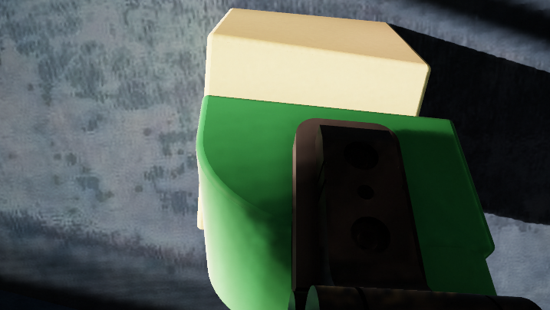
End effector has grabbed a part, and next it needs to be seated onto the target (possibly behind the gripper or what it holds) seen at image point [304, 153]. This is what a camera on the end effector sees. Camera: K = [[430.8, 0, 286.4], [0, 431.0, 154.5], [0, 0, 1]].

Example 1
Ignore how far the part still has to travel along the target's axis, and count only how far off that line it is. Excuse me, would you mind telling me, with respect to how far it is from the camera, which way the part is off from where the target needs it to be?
Too far from the camera
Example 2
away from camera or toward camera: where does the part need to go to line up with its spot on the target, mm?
toward camera, 0.7 mm
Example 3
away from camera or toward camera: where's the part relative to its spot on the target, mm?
away from camera, 0.7 mm
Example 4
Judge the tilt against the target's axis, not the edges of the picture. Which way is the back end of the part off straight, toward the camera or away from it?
Away from the camera, by 25°.
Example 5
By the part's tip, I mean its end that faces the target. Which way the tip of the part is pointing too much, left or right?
It points too much to the right.
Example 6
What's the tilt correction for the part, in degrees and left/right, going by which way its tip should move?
3° left
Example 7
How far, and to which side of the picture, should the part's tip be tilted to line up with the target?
3° to the left
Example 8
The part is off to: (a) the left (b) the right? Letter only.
b
